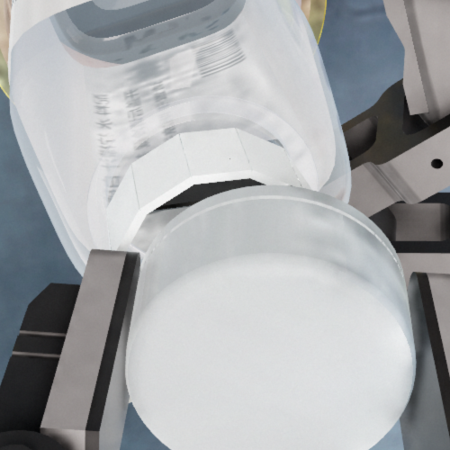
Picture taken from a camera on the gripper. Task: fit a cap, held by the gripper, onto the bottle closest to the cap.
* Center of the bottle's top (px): (225, 269)
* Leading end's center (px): (271, 296)
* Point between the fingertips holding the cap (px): (270, 334)
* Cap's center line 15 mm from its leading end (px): (271, 365)
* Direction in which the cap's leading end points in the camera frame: [-0.03, -0.48, 0.88]
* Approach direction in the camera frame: [-0.22, -0.42, 0.88]
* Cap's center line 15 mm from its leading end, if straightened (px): (292, 358)
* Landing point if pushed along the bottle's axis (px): (264, 275)

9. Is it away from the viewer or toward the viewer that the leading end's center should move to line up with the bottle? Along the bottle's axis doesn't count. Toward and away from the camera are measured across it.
Toward

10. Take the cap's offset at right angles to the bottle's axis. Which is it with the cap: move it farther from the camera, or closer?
Move it closer to the camera, 3.2 mm.

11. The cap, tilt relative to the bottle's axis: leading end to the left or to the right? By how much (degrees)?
Right, 12 degrees

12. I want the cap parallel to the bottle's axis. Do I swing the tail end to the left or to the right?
Right

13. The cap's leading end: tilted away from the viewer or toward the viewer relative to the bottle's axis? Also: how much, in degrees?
Toward, 1 degree
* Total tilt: 12 degrees
